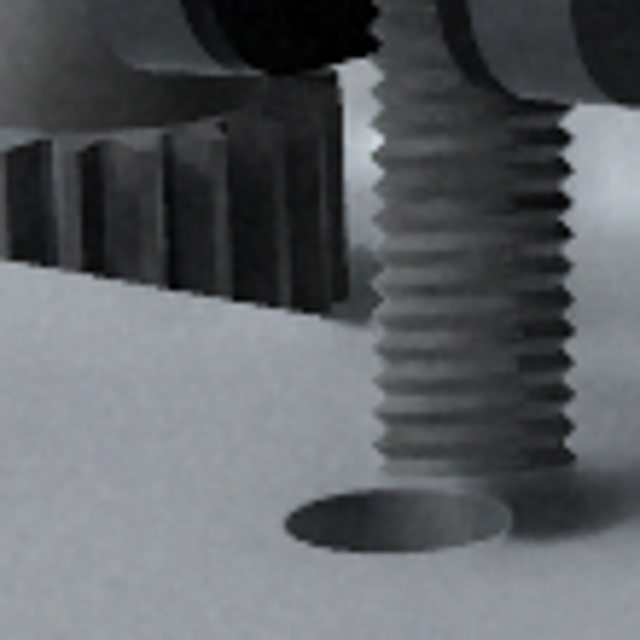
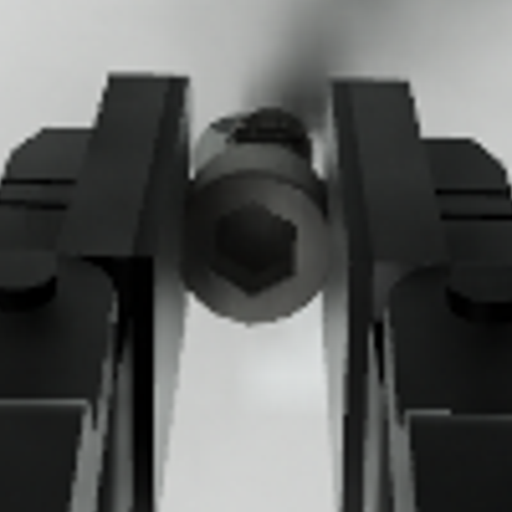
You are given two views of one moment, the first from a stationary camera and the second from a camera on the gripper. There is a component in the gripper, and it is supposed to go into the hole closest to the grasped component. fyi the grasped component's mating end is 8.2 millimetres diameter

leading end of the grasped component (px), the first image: (474, 470)
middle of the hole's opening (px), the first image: (398, 518)
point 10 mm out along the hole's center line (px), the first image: (389, 280)
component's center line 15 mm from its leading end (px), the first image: (471, 97)
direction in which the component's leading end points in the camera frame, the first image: [0.01, 1.00, 0.10]
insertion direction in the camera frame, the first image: [0.03, 0.95, 0.32]
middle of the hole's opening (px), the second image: (241, 158)
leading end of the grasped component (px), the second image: (269, 149)
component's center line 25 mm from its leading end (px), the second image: (254, 235)
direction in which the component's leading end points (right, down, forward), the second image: [0.07, -0.11, 0.99]
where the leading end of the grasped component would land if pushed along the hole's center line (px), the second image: (268, 140)
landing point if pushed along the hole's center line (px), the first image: (475, 516)
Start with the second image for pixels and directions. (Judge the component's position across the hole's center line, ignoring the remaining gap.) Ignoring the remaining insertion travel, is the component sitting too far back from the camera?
No.
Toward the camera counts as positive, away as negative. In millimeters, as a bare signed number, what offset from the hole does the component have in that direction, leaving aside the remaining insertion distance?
1.5
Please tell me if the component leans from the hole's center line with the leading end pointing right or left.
right
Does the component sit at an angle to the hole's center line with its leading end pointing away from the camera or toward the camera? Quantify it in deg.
away, 12°
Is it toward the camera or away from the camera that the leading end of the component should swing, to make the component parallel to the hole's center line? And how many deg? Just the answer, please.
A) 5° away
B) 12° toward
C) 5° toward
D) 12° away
B
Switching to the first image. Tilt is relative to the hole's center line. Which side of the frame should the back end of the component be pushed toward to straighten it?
Left
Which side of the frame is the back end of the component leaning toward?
Right
